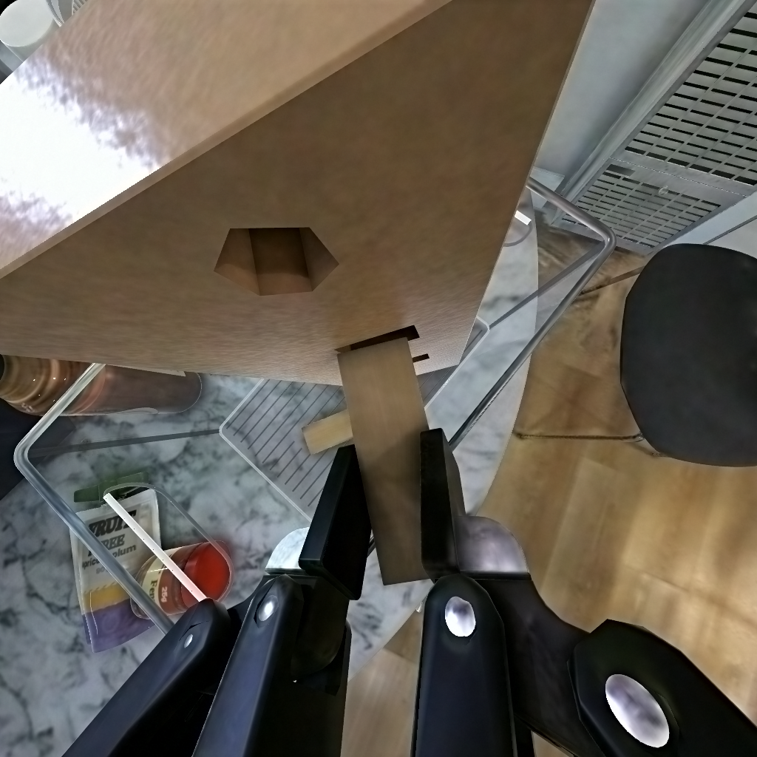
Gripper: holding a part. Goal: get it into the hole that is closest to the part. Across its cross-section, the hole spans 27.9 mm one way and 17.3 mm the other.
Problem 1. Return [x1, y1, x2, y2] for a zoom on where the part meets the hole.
[200, 260, 570, 630]
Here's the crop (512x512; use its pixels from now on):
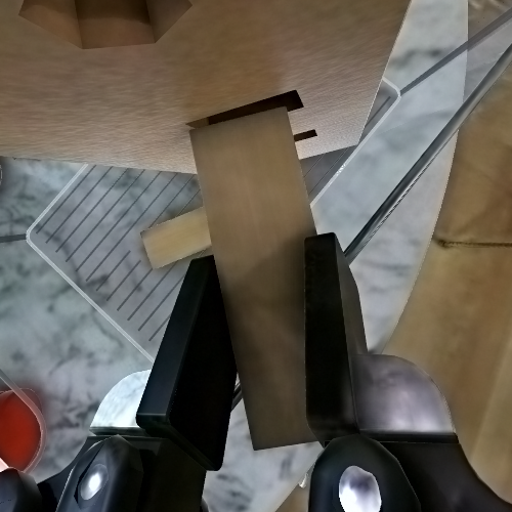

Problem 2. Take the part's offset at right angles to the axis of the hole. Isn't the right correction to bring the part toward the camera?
Yes

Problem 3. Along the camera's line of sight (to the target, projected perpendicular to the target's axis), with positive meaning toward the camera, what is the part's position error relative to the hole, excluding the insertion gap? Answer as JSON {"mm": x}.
{"mm": -4.2}

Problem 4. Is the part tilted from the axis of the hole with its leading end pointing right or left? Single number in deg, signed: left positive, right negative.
0

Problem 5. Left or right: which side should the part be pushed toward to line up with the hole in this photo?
right

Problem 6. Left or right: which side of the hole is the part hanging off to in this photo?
left

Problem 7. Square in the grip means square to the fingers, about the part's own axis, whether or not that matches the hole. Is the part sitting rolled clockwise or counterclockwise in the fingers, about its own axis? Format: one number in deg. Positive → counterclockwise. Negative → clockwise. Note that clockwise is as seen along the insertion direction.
-14

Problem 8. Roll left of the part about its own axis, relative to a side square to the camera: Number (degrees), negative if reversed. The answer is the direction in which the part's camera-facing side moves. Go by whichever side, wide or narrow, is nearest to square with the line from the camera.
+5

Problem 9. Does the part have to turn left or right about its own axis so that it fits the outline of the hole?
left

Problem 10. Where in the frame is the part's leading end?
(240, 124)

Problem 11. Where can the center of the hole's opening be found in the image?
(247, 115)

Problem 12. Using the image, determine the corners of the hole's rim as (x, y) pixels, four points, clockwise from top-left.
(184, 123), (296, 89), (304, 107), (210, 134)

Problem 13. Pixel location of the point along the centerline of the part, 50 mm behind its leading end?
(283, 314)

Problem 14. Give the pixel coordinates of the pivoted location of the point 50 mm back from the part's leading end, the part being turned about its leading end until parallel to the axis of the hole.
(284, 313)

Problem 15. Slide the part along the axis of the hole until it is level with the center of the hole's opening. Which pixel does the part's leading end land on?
(239, 121)
